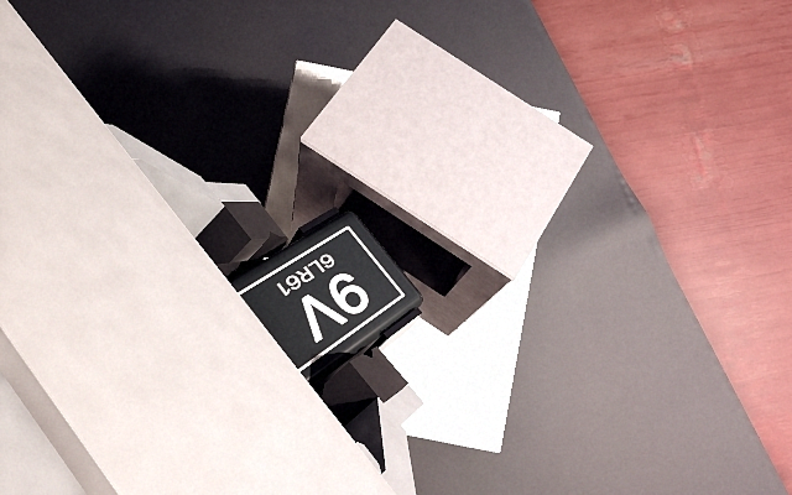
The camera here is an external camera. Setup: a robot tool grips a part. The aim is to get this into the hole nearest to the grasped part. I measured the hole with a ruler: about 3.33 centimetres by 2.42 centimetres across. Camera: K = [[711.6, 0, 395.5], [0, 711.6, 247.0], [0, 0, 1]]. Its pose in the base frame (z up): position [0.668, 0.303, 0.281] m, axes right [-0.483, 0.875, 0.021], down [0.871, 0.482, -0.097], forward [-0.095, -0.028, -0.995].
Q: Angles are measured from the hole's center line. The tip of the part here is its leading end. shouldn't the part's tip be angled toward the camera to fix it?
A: yes
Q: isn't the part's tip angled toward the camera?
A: no
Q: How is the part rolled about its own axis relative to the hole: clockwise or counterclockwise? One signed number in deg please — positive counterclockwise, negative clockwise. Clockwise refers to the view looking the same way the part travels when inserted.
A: -2
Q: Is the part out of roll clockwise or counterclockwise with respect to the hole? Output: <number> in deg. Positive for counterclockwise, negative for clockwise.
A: -2
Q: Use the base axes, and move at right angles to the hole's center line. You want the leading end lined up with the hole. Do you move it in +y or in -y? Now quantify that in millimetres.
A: 0.1 mm -y
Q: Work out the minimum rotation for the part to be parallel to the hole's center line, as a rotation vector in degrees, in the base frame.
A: [-4, 14, 17]
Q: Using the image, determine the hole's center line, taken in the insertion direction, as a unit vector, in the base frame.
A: [-0.96, 0.08, -0.28]
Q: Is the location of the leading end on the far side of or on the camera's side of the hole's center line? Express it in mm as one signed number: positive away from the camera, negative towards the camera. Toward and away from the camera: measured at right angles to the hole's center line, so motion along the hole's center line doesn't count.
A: 0.0
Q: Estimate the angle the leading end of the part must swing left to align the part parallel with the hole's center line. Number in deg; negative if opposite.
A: 18
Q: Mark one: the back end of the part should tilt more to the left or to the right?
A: right
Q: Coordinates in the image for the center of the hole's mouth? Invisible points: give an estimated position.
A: [395, 242]
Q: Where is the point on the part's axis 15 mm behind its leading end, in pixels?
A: [327, 303]
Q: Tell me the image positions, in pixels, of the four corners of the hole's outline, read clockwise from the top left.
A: [339, 179], [471, 266], [444, 297], [329, 221]
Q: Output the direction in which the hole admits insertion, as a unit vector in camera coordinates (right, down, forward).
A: [0.52, -0.77, 0.37]
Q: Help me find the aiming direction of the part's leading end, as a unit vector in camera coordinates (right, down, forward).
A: [0.70, -0.46, 0.55]
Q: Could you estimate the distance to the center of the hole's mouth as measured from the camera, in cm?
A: 16.1 cm
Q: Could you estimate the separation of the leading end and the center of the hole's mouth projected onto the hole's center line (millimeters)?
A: 7.7
